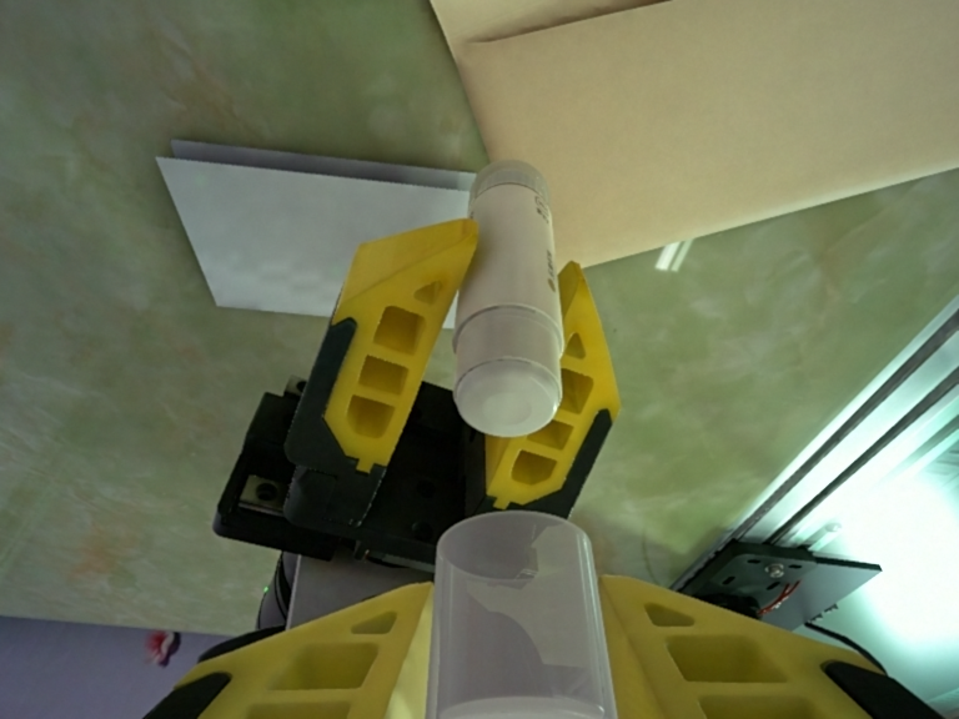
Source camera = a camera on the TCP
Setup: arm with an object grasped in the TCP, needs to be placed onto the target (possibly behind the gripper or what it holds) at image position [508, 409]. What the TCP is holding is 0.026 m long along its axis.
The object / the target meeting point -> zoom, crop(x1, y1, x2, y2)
crop(350, 259, 810, 719)
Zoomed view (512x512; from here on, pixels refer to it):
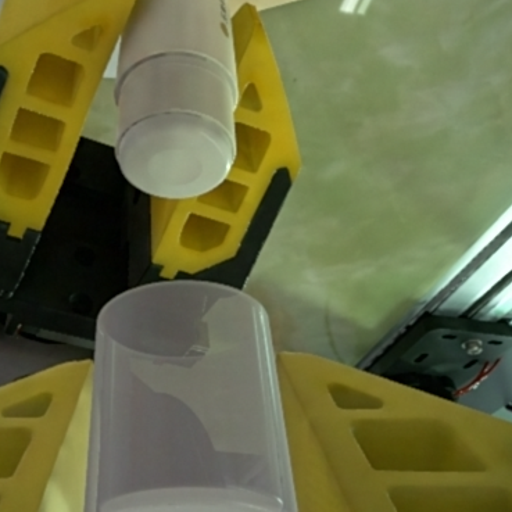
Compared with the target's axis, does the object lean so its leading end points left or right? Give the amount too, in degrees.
left, 1°
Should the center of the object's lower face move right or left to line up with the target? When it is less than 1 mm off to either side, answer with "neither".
neither
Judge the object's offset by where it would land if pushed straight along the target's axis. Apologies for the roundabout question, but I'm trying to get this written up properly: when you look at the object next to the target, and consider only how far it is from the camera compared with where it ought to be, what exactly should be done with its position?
Move it closer to the camera
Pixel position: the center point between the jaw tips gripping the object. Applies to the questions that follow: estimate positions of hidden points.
(185, 386)
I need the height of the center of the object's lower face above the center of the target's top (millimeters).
29 mm
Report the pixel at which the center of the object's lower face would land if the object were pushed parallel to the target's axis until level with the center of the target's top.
(179, 174)
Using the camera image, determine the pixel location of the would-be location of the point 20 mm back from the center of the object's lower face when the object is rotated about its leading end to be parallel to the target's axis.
(185, 471)
